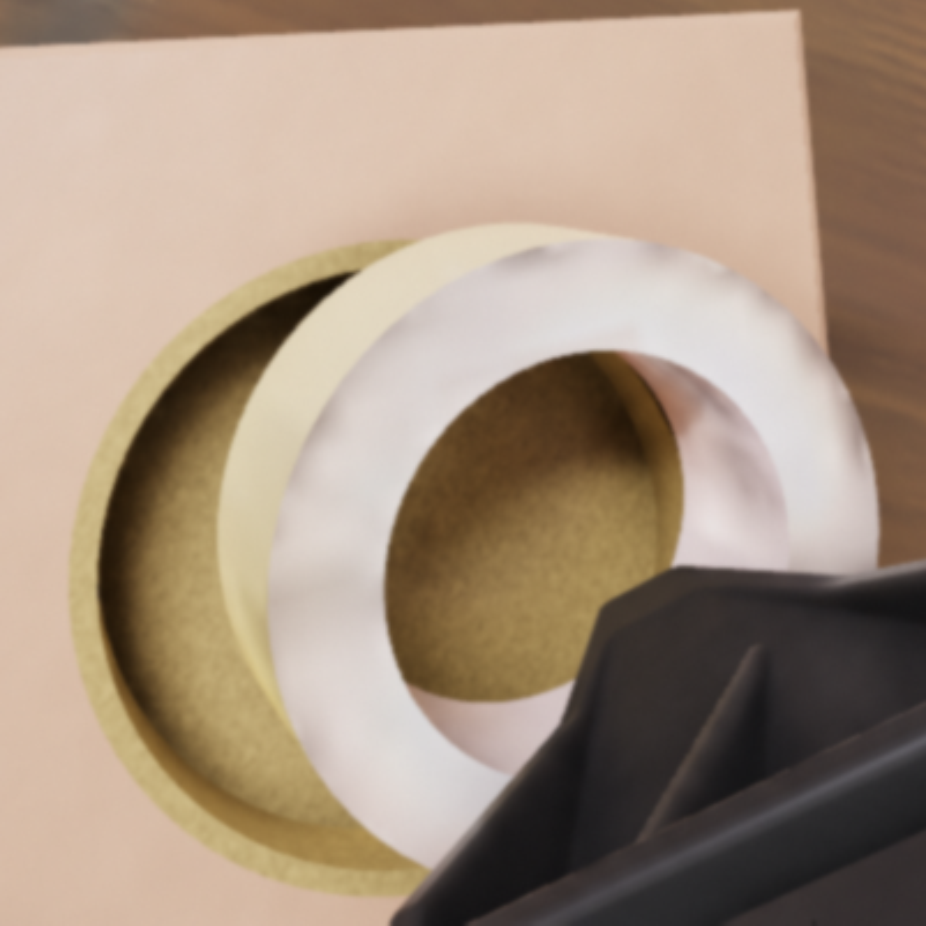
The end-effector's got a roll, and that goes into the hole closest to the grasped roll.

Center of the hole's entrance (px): (412, 566)
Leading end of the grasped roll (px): (510, 513)
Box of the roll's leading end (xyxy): [219, 224, 763, 797]
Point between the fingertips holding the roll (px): (686, 640)
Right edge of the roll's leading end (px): (765, 494)
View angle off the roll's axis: 24 degrees
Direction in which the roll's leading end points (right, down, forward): [-0.40, -0.08, 0.91]
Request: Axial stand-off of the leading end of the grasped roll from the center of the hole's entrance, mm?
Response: Unclear when looking along the axis: roughly 2 to 24 mm. A side view would settle it.
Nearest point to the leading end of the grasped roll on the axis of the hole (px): (422, 576)
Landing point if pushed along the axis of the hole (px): (497, 505)
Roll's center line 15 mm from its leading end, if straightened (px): (542, 532)
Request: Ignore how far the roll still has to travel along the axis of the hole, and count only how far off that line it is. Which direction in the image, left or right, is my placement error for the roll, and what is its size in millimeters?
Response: Right, 10.6 mm
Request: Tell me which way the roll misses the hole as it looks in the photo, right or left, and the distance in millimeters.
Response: Right, 10.6 millimeters
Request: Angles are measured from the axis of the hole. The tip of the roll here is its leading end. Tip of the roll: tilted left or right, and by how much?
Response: Left by 7°
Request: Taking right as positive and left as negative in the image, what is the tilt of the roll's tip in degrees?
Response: -7°
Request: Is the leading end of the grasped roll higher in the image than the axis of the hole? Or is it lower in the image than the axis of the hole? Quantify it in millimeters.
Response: Higher, 7.1 mm
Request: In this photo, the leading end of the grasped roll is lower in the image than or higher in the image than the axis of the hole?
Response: Higher
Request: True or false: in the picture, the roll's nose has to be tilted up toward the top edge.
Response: False
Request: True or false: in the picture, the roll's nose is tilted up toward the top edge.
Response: True
